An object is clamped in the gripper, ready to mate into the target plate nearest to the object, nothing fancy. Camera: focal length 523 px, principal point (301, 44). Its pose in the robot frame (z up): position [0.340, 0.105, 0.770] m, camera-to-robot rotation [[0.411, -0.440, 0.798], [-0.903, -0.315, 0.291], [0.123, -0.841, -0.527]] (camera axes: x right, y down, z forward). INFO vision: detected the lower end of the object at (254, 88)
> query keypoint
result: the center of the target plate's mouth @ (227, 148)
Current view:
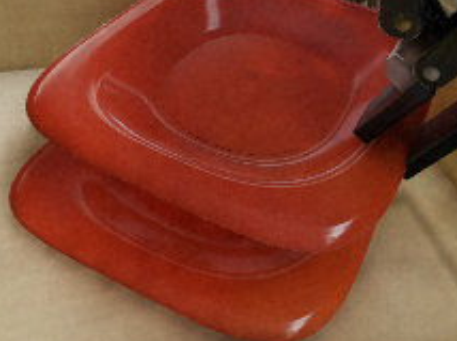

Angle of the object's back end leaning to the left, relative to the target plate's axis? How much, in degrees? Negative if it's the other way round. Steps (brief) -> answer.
Leading end at (254, 88)
10 mm back along its center line: (255, 71)
If it were straight, that would be at (256, 70)
The difference has a component of 0.7 px to the left
At about 2.25 px/mm, that's 0.7 / 2.25 = 0.3 mm
Its back end leans asin(0.3 / 10) = 2° that way, so its leading end points to the right
Answer: 2

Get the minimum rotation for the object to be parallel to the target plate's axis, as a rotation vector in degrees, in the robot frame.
[0, 4, 0]

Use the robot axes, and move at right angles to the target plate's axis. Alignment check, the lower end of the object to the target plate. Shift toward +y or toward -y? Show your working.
Move to the right ≈ -10.2 mm, along [0.45, -0.89, 0.00]
Move further from the camera ≈ 0.9 mm, along [0.89, 0.45, 0.00]
y: -10.2 × -0.89 + 0.9 × 0.45 = 9.5 mm
Answer: +y

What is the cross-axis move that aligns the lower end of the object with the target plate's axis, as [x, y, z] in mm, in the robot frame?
[-3.8, 9.5, 0.0]

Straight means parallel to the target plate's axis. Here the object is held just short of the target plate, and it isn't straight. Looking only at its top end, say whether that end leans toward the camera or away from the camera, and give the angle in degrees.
Toward the camera, 4°

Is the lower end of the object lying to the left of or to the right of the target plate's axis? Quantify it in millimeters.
10.2 mm right

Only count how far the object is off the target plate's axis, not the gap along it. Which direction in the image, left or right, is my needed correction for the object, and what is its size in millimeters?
Left, 10.2 mm

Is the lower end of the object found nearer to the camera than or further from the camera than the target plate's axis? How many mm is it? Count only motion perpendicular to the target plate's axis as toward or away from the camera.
0.9 mm nearer

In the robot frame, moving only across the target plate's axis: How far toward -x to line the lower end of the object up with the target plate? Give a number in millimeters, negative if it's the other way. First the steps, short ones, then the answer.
Move to the right ≈ -10.2 mm, along [0.45, -0.89, 0.00]
Move further from the camera ≈ 0.9 mm, along [0.89, 0.45, 0.00]
x: -10.2 × 0.45 + 0.9 × 0.89 = -3.8 mm
Answer: 3.8

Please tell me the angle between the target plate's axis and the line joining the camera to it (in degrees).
46

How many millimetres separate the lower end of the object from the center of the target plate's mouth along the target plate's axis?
39.2 mm

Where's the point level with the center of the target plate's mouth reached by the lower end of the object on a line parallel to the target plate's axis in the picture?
(248, 151)
